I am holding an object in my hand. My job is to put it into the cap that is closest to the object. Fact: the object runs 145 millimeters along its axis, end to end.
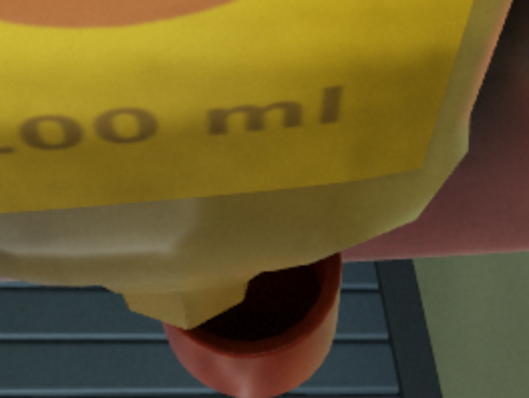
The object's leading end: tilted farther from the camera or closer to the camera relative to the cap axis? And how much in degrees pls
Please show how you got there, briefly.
If it were straight, the object would be seen about 19° from end-on
It's seen about 17° from end-on
Its back end leans 19 - 17 = 2° closer to the camera, so its leading end points farther from the camera
=> 2° farther
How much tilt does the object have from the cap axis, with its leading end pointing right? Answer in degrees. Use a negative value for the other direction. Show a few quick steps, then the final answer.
Leading end at (180, 247)
30 mm back along its center line: (160, 134)
If it were straight, that would be at (152, 125)
The difference has a component of 7.3 px right
At about 12.31 px/mm, that's 7.3 / 12.31 = 0.6 mm
Its back end leans asin(0.6 / 30) = 1° that way, so its leading end points left
=> -1
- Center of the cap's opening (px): (241, 253)
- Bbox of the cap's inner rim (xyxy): [159, 173, 326, 340]
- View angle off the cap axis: 18°
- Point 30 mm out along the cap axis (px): (229, 136)
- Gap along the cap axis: 4.1 mm
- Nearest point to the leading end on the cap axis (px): (240, 240)
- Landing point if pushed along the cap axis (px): (183, 260)
